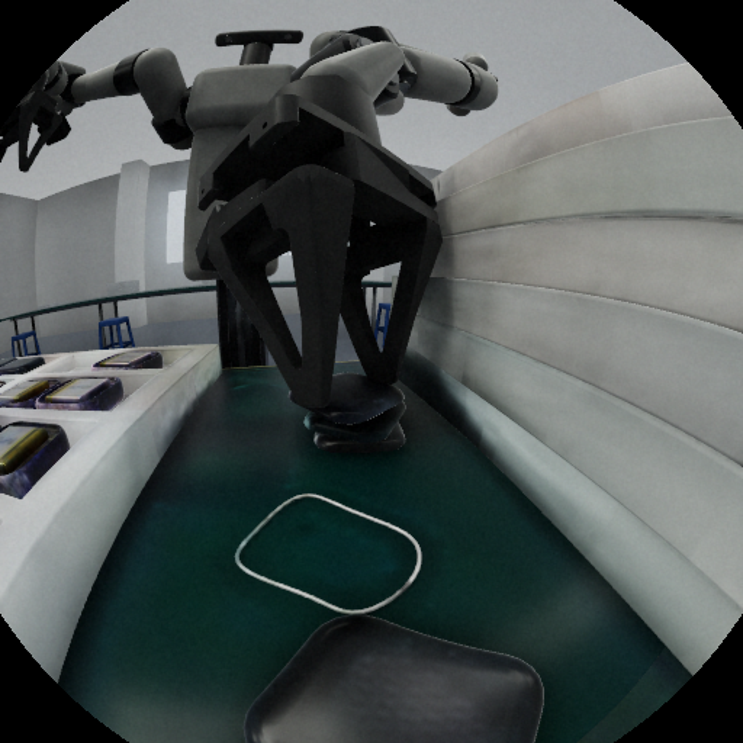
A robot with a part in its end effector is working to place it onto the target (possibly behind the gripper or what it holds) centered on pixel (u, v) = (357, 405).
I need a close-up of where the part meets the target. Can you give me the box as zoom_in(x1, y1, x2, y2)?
zoom_in(230, 290, 440, 500)
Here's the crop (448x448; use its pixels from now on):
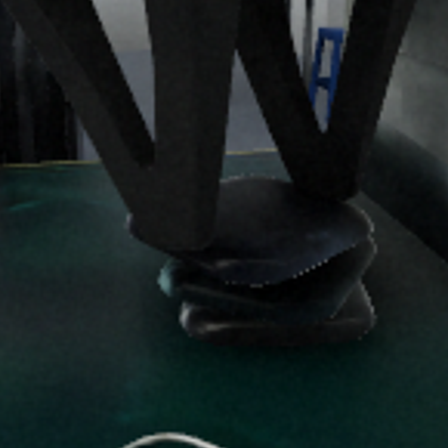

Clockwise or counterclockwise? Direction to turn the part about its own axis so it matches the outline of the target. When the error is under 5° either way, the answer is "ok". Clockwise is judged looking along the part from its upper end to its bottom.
counterclockwise

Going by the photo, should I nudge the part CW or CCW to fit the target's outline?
Nudge it 15° CCW.

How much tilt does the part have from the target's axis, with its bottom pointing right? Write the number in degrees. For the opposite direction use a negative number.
-5

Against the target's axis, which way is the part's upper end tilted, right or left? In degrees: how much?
5° right

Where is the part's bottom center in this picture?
(253, 226)

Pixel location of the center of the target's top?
(273, 246)

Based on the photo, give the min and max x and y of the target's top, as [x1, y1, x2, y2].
[150, 202, 378, 308]

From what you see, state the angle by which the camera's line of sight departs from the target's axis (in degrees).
66

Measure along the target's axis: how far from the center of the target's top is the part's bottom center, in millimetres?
6.3 mm

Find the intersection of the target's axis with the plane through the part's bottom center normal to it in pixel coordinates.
(274, 219)

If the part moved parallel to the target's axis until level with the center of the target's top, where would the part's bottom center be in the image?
(253, 254)

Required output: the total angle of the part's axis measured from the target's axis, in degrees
5
